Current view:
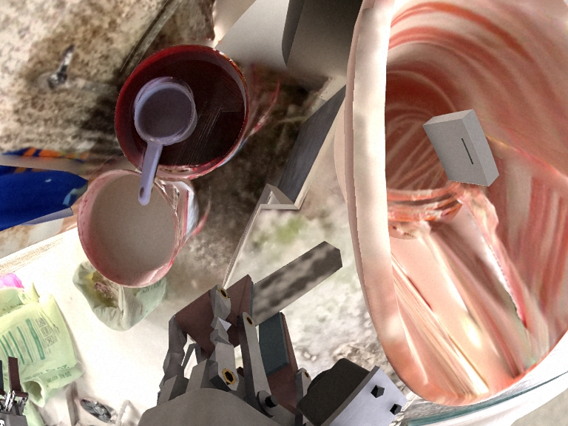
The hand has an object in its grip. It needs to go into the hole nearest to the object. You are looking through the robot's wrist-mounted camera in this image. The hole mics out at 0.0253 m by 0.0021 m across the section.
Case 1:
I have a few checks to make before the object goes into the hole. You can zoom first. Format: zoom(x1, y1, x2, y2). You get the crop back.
zoom(210, 50, 560, 400)
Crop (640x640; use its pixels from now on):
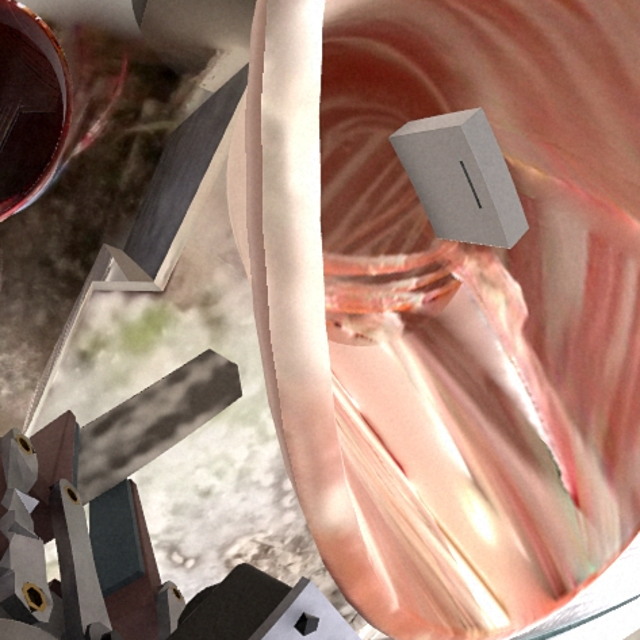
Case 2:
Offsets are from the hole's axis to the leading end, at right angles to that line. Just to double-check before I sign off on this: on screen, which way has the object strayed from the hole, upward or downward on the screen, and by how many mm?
Upward, 6 mm
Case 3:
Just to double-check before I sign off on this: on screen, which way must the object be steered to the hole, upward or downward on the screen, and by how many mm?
Downward, 6 mm
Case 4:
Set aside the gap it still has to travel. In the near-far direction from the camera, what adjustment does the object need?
Move it farther from the camera.
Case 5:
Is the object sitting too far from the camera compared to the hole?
No
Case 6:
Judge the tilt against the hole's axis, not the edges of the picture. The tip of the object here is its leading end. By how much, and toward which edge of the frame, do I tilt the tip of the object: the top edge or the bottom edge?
2° toward the top edge
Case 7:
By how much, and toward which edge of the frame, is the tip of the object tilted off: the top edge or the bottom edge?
2° toward the bottom edge
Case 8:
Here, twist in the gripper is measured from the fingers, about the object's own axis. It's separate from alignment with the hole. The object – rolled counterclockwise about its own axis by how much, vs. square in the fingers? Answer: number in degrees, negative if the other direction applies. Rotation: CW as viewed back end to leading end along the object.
0
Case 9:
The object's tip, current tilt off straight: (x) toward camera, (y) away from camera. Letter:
x
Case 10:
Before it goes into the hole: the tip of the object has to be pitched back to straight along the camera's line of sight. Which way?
Away from the lens
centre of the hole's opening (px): [471, 185]
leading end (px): [237, 364]
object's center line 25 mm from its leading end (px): [183, 402]
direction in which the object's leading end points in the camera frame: [0.81, -0.58, -0.09]
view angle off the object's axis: 90°
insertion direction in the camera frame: [0.80, -0.59, -0.02]
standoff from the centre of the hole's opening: 137 mm
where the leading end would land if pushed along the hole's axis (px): [465, 173]
